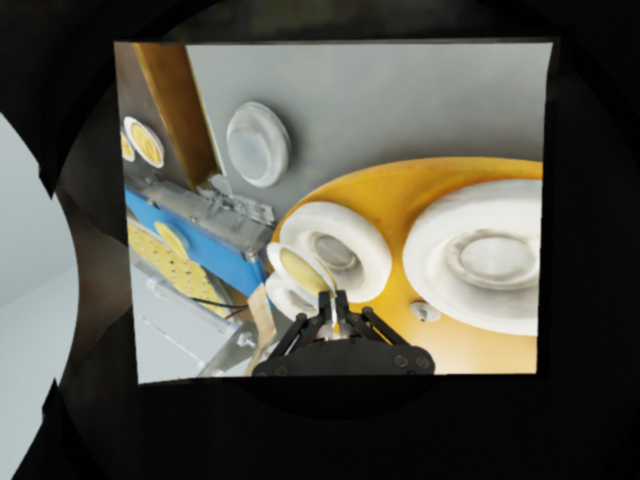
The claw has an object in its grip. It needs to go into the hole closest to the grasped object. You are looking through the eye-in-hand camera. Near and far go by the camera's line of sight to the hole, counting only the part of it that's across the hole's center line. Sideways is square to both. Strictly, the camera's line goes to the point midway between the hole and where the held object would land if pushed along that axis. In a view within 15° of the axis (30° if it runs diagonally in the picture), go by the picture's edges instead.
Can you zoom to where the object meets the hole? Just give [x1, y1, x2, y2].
[220, 170, 370, 320]
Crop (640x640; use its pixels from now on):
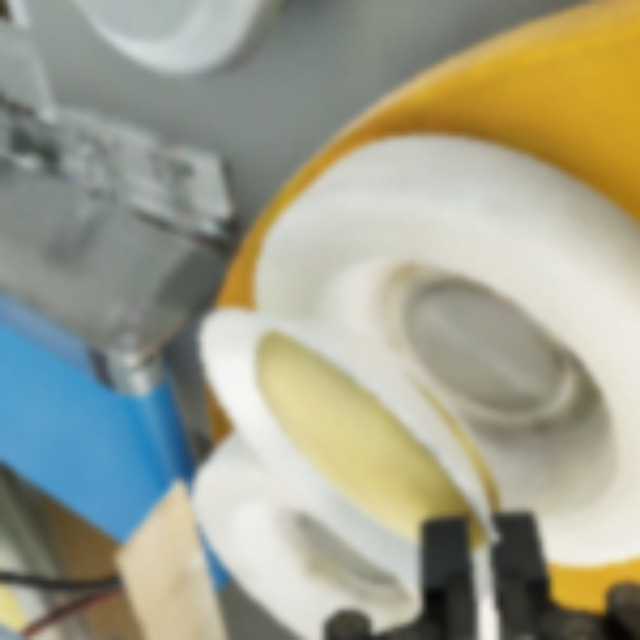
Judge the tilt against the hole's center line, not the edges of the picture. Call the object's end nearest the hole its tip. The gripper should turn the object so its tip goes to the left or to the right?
So the tip goes to the left.
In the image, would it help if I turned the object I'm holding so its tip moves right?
No
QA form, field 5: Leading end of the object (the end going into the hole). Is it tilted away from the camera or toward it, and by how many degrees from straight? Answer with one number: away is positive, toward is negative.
-9°
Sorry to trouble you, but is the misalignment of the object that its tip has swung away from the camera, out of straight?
No
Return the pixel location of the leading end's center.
(389, 412)
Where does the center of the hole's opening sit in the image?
(458, 399)
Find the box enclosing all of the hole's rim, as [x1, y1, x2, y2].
[319, 260, 617, 519]
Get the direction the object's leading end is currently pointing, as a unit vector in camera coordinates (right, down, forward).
[0.61, -0.62, 0.49]
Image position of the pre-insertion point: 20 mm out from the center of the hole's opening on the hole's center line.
(409, 468)
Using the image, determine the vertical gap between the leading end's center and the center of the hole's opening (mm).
13.6
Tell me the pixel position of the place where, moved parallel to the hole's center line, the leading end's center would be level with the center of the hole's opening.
(423, 368)
